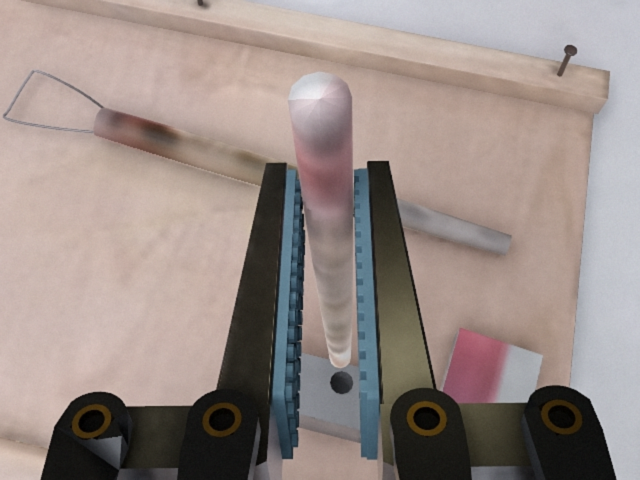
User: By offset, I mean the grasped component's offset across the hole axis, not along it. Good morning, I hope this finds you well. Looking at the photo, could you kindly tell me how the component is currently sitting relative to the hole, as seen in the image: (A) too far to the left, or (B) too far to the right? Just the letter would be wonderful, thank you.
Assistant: A
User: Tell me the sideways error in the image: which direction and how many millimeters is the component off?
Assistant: Left, 2.4 mm
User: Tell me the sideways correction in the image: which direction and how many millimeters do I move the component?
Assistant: Right, 2.4 mm
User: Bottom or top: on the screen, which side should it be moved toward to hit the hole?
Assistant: bottom
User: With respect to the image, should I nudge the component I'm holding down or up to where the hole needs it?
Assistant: down
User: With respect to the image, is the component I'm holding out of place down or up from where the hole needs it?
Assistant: up
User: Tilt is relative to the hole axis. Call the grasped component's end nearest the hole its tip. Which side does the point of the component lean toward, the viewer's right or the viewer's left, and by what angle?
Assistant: The viewer's right, 4.1°
